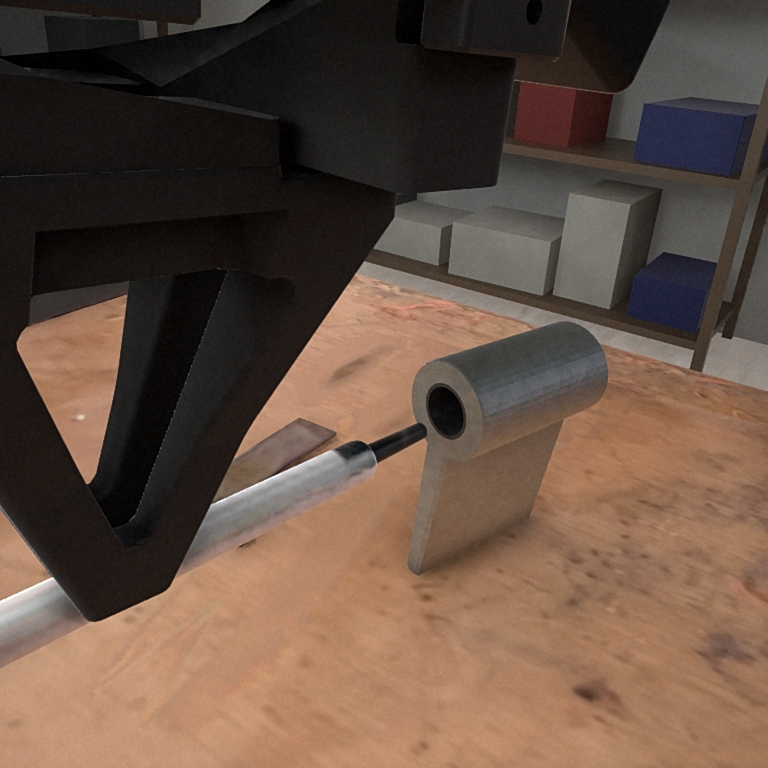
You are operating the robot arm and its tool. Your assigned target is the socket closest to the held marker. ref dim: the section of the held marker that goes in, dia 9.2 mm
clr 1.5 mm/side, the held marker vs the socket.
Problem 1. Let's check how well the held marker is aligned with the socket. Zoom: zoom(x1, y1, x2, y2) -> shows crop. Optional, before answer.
zoom(290, 300, 500, 510)
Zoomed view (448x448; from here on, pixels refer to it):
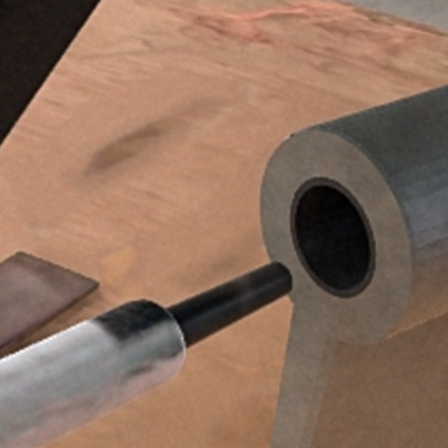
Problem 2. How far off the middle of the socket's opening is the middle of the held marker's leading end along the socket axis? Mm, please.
7 mm
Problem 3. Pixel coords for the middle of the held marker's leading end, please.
(283, 276)
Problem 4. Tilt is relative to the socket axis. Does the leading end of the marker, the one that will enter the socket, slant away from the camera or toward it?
away
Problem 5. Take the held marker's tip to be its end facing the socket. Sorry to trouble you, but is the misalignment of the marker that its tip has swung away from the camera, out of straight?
Yes
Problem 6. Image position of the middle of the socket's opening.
(331, 237)
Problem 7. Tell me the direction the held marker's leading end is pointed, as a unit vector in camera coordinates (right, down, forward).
[0.72, -0.30, 0.63]
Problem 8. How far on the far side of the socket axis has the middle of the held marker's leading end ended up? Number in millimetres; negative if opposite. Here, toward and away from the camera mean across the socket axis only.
+2
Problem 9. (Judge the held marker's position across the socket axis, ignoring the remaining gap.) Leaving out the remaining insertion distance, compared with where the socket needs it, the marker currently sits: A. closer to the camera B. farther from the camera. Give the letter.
B
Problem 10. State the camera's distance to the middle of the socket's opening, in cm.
17.7 cm
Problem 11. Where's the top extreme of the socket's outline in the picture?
(312, 186)
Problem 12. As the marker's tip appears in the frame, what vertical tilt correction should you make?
Tip tilted down
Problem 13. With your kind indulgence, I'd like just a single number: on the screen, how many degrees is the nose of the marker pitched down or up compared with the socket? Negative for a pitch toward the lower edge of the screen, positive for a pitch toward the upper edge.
+4°
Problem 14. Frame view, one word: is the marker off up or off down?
down
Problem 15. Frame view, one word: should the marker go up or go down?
up
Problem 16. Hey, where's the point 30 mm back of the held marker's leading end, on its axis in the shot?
(72, 378)
